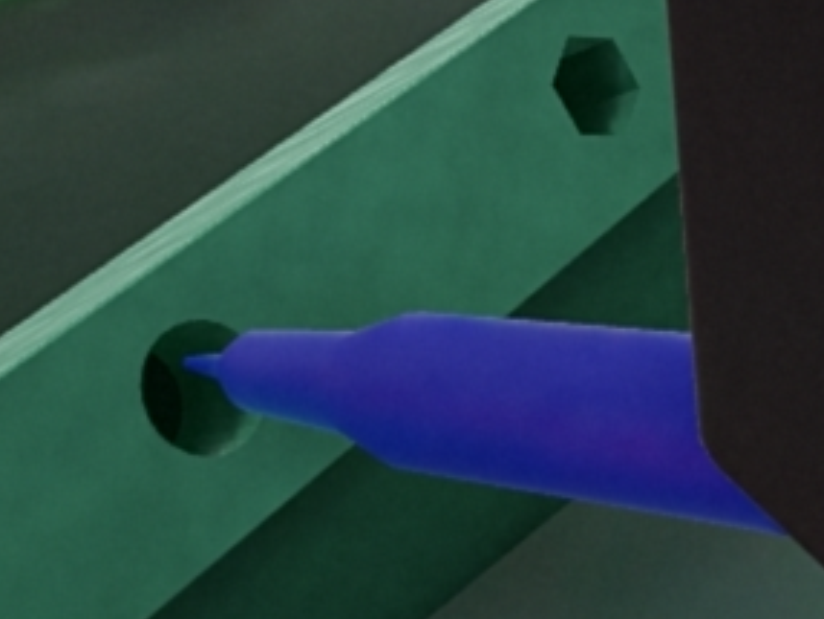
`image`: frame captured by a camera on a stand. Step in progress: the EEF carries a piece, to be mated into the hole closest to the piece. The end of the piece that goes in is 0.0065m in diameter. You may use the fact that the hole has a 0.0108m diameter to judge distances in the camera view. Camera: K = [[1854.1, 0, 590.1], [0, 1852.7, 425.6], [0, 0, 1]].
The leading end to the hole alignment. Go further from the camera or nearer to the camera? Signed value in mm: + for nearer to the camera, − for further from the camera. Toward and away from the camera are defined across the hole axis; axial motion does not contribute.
-2.7
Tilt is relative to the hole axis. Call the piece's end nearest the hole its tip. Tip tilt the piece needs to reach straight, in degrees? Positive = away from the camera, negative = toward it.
+4°
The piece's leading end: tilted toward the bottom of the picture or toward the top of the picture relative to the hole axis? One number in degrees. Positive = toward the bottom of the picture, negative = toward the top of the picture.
-12
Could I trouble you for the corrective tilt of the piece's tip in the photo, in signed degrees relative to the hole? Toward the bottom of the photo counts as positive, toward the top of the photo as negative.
+12°
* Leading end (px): [188, 362]
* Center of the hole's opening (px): [204, 388]
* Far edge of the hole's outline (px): [264, 373]
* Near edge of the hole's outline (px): [142, 403]
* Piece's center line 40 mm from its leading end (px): [552, 408]
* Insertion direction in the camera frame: [-0.62, 0.09, 0.78]
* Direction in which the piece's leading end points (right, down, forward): [-0.71, -0.09, 0.70]
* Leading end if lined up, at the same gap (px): [225, 383]
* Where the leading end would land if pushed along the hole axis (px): [167, 367]
